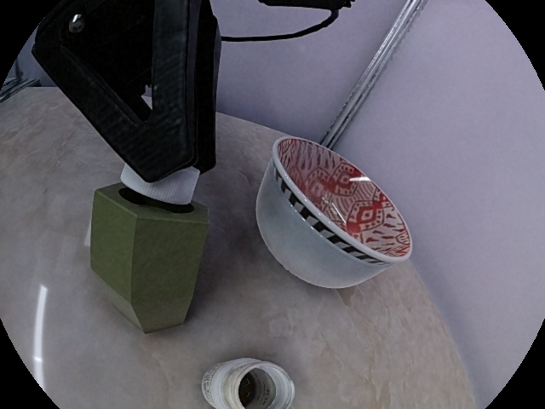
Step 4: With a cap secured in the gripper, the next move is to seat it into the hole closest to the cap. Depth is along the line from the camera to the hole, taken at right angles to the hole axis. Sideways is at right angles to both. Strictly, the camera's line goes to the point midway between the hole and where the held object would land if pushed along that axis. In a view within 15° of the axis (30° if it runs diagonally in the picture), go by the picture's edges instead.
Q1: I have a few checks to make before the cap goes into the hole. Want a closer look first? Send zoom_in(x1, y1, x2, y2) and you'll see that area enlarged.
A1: zoom_in(80, 100, 240, 260)
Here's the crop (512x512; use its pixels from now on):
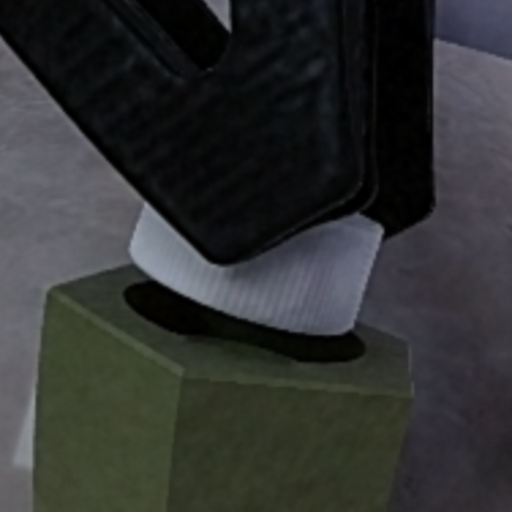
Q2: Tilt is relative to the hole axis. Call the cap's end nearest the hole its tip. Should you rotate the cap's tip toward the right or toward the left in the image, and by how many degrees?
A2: Toward the right, 5.4°
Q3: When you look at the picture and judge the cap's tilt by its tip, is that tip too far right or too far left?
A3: The tip is too far left.
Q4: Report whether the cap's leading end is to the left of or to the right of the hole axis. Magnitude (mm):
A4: Left, 1.3 mm
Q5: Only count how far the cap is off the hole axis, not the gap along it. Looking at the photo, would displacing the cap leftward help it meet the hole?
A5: No
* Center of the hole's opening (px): (245, 317)
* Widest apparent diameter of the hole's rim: 249 px
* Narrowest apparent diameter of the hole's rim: 61 px
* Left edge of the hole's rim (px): (126, 288)
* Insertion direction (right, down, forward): [-0.31, 0.95, 0.10]
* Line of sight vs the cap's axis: 78.0 deg
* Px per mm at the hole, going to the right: 8.7
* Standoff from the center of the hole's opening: 3.6 mm
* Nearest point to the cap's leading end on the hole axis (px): (253, 285)
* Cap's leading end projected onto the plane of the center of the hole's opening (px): (234, 318)
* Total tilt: 5.6 deg
